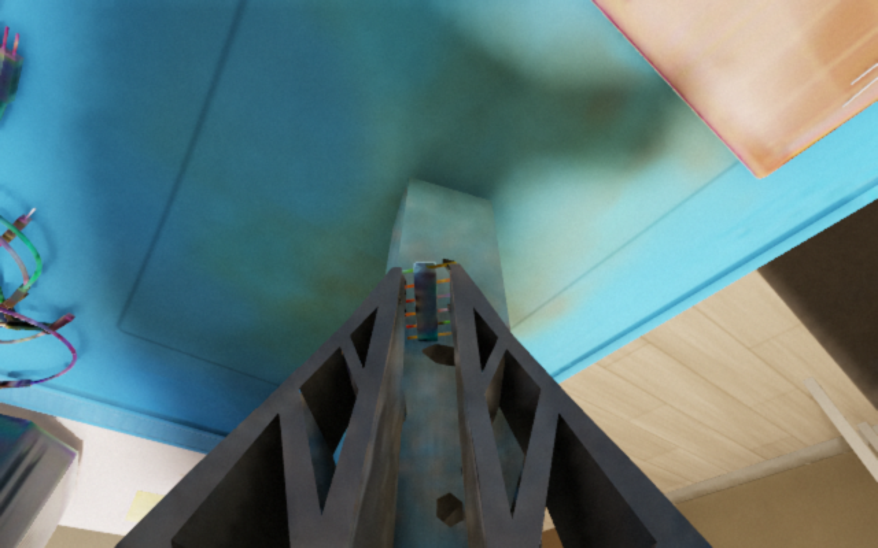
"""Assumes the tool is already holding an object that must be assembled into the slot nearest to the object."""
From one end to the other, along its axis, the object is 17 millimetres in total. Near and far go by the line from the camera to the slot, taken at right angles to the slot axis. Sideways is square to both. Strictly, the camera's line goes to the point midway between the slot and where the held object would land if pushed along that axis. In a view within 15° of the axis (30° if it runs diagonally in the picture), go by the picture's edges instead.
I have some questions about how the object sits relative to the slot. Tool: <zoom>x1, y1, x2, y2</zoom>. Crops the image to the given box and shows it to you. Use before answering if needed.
<zoom>320, 190, 550, 420</zoom>
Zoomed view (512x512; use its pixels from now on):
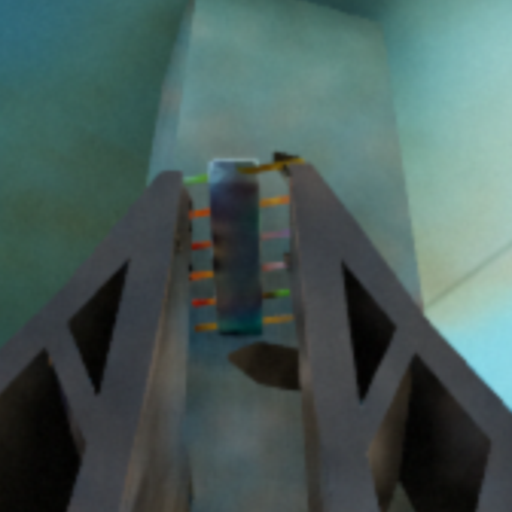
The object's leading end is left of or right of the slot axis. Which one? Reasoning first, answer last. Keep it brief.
Leading end at [248, 330], slot at [288, 368]
Gap along the axis ≈ 3.0 mm
Pushed straight in, it lands at [237, 353]
Its miss has a component of 51.9 px left
Scale that way ≈ 12.64 px/mm
Offset = 51.9 / 12.64 = 4.1 mm
Answer: Left
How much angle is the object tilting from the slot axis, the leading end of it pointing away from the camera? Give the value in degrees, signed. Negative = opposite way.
7
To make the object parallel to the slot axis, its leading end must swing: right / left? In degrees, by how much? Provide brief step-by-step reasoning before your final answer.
Leading end at [248, 330]
10 mm back along its center line: [246, 240]
If it were straight, that would be at [290, 245]
The difference has a component of 40.8 px left
At about 14.33 px/mm, that's 40.8 / 14.33 = 2.8 mm
Its rear end leans asin(2.8 / 10) = 16° that way, so its leading end points right
Answer: 16° left
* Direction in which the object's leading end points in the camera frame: [0.00, 0.73, 0.68]
